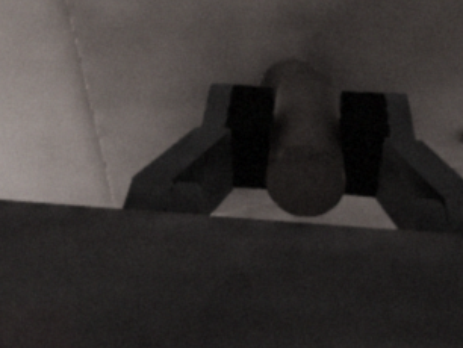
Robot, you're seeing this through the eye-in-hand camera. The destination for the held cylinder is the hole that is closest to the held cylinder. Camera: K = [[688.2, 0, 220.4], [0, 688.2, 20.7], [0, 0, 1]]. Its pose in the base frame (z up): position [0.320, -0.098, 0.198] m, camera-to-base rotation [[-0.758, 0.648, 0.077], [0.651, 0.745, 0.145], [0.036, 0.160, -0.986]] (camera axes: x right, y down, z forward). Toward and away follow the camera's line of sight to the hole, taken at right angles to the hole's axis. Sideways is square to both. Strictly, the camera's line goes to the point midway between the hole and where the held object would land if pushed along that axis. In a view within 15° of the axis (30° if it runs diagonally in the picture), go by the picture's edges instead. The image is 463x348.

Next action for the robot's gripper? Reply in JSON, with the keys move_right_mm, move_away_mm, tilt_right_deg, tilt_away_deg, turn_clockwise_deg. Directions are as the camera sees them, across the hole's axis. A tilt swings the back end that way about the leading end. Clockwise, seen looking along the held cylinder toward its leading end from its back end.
{"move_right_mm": -2.5, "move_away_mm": -2.0, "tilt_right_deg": 11, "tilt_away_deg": 0, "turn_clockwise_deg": 0}

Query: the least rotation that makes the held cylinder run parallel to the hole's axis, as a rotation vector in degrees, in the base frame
[-2, -10, 0]

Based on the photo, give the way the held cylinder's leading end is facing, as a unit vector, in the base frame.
[-0.18, 0.04, -0.98]
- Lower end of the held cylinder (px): [306, 95]
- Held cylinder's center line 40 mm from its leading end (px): [305, 161]
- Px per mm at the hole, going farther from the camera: 3.5
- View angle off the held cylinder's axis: 20.4°
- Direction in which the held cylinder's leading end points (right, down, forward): [0.12, -0.25, 0.96]
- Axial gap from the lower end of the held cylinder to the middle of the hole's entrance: 5 mm
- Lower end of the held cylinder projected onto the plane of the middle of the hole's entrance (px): [303, 90]
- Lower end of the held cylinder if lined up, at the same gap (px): [294, 93]
